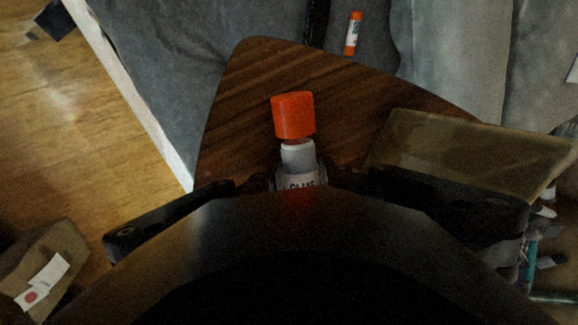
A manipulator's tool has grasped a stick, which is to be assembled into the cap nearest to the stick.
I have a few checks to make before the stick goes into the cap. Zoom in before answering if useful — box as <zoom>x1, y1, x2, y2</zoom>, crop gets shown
<zoom>230, 100, 330, 200</zoom>
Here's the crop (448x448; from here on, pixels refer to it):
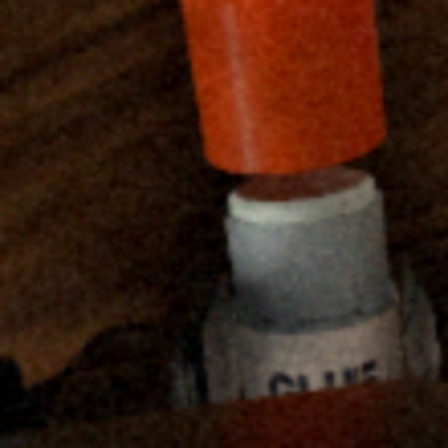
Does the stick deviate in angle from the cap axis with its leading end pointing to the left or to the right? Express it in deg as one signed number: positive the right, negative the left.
1
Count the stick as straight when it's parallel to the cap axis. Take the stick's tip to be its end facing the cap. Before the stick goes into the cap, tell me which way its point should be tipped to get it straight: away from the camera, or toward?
Toward
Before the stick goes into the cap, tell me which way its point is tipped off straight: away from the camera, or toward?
Away
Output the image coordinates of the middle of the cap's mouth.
(296, 144)
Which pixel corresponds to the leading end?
(300, 182)
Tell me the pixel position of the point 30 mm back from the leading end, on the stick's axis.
(321, 359)
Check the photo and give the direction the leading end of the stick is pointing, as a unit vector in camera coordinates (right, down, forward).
[-0.13, -0.94, -0.32]
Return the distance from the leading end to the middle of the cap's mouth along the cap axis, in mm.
6.2 mm
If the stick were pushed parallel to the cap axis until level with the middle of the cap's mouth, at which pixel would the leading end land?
(294, 144)
